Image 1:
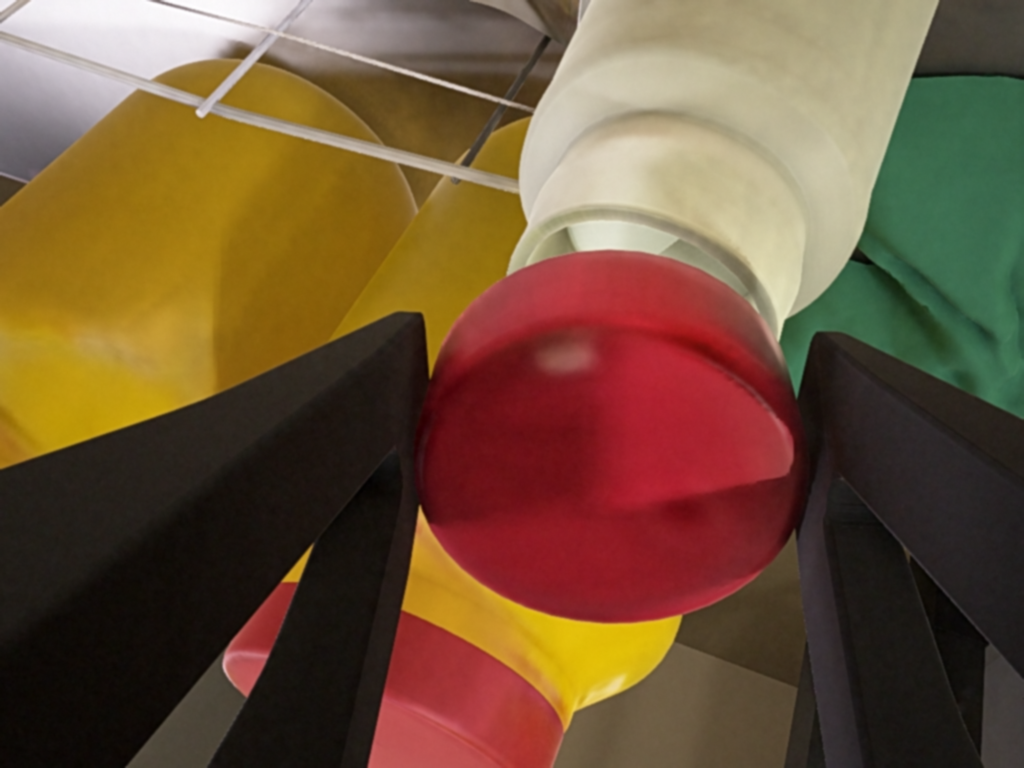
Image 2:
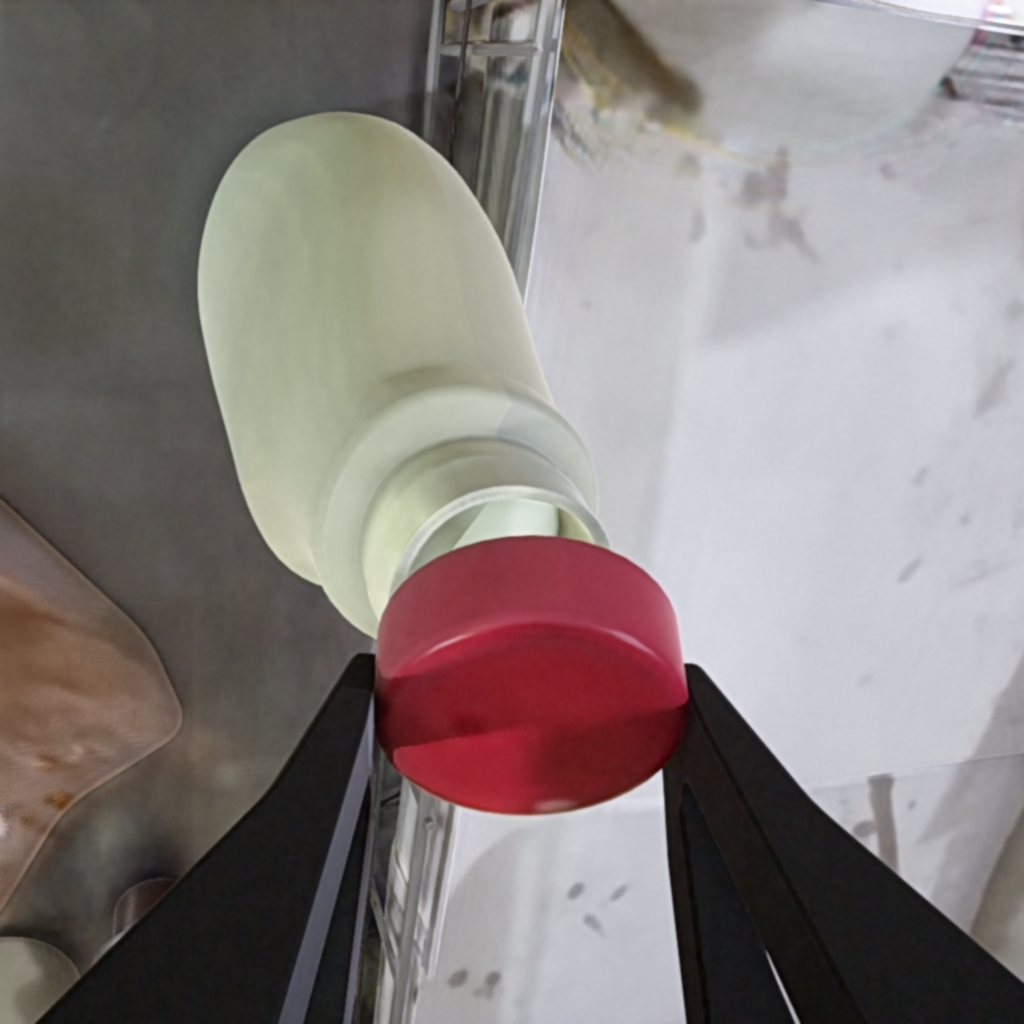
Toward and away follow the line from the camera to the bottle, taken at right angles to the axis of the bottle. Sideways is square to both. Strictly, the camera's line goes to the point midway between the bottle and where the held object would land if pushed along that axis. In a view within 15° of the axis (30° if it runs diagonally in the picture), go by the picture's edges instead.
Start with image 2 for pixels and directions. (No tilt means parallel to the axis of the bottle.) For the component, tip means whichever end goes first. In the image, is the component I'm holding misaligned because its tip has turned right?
Yes
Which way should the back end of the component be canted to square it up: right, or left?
It should be canted right.
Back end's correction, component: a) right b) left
a
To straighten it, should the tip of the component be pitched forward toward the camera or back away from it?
The tip should be pitched back away from the camera.
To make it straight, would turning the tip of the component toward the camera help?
No
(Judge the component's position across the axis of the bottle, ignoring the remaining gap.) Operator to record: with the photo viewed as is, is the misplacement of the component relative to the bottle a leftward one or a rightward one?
Leftward
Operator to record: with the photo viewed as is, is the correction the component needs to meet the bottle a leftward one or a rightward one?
Rightward
